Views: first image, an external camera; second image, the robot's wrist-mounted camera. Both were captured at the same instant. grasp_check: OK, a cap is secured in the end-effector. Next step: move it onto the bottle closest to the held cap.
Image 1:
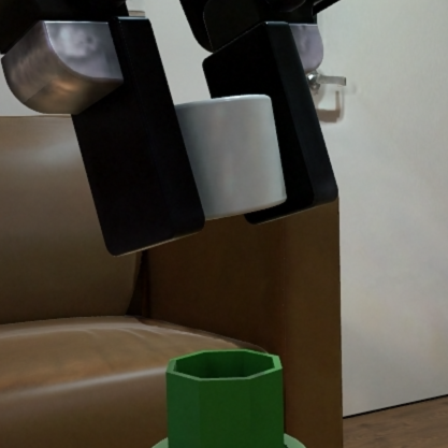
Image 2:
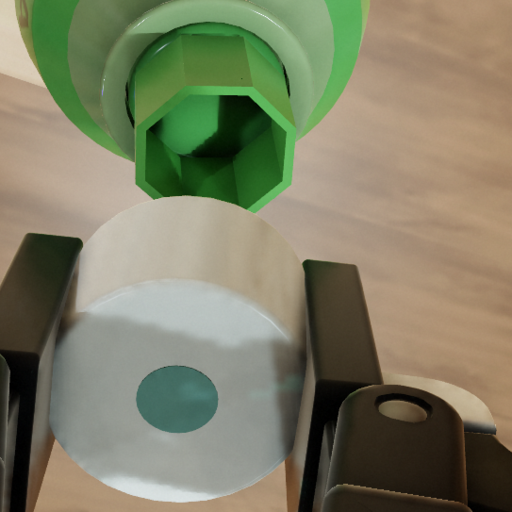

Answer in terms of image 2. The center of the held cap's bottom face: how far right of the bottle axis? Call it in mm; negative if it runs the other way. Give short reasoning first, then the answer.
Leading end at [190, 299], bottle at [215, 156]
Gap along the axis ≈ 30.9 mm
Pushed straight on, it lands at [180, 171]
Its miss has a component of 36.7 px left
Scale that way ≈ 6.92 px/mm
Offset = 36.7 / 6.92 = 5.3 mm
Answer: -5.3
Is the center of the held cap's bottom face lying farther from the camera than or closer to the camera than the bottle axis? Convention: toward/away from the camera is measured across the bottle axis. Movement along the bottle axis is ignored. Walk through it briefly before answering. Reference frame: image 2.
Image 2: leading end at [190, 299], bottle at [215, 156]
Image 1: leading end at [210, 213], bottle at [224, 363]
Let g be the gap along the axis, d the offset away from image 2's camera, and s the offset to the right in image 2
s ≈ -5.3 mm
In image 2 it looks 17.3 mm out along the axis: 0.51 g + 0.86 d + 0.02 s = 17.3
In image 1 it looks 28.5 mm out along the axis: 0.97 g - 0.16 d + 0.2 s = 28.5
Solving: g = 30.8 mm, d = 2.0 mm
Answer: farther
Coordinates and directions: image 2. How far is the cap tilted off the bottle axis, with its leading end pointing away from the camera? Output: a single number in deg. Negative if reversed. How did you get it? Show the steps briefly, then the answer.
If it were straight, the cap would be seen about 37° from end-on
It's seen about 32° from end-on
Its rear end leans 37 - 32 = 5° closer to the camera, so its leading end points farther from the camera
Answer: +5
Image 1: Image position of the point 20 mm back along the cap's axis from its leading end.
[193, 111]
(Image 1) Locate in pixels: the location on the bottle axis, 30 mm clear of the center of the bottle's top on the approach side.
[220, 216]
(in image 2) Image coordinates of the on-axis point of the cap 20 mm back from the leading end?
[177, 396]
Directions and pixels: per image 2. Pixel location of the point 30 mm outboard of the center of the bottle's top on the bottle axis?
[230, 277]
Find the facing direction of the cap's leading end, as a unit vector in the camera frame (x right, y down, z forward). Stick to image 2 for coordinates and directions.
[-0.05, -0.42, 0.91]
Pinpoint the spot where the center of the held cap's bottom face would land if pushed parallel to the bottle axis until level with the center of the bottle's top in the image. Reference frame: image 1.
[215, 371]
